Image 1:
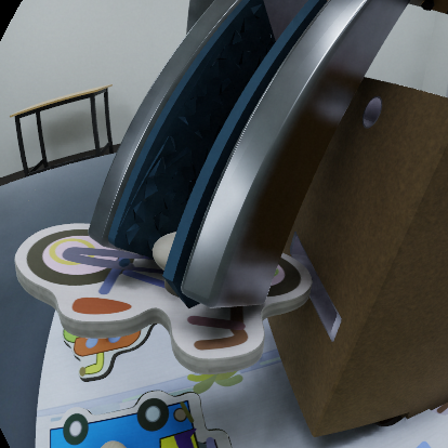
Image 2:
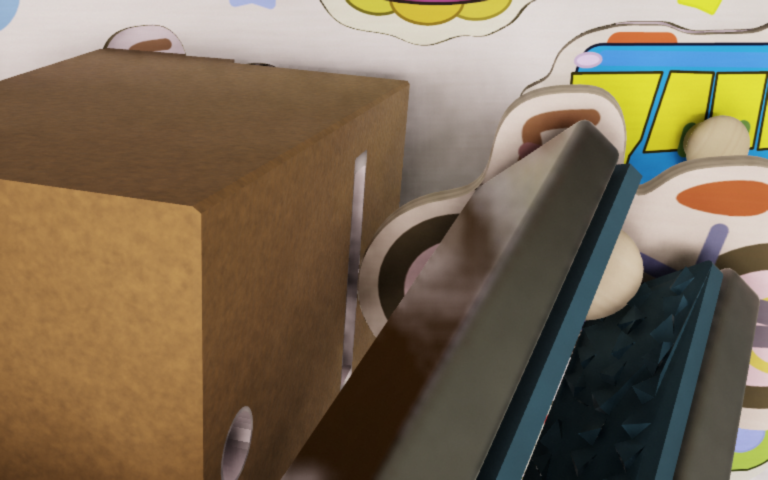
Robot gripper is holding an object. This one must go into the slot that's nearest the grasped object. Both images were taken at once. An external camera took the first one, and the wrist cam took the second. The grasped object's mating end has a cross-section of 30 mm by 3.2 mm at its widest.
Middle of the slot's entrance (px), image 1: (309,279)
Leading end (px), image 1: (307,276)
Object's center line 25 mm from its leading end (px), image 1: (207,269)
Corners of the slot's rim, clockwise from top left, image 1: (296,235), (337,314), (329,335), (290,254)
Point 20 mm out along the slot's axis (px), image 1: (232,274)
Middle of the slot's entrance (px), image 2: (353,278)
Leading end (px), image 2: (359,276)
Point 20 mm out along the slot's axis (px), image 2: (487,298)
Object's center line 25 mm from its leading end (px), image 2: (532,305)
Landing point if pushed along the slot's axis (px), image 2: (351,275)
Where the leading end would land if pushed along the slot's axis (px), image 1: (312,276)
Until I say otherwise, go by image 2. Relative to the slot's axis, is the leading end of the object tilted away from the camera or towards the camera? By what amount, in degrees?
1 degree towards
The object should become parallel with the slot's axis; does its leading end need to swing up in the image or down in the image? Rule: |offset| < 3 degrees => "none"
none
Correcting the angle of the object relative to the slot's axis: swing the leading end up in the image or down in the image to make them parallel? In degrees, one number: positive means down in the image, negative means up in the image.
1
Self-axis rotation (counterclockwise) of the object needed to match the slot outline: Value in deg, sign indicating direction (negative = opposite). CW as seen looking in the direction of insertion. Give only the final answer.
-9
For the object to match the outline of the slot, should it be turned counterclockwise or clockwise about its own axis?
Clockwise
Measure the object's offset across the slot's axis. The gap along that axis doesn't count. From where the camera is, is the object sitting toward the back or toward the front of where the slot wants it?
front
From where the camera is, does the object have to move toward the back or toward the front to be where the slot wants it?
back
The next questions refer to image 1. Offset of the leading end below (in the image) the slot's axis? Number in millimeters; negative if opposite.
-0.7
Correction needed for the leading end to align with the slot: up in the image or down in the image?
Down
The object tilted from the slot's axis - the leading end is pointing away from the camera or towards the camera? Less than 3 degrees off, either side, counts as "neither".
neither
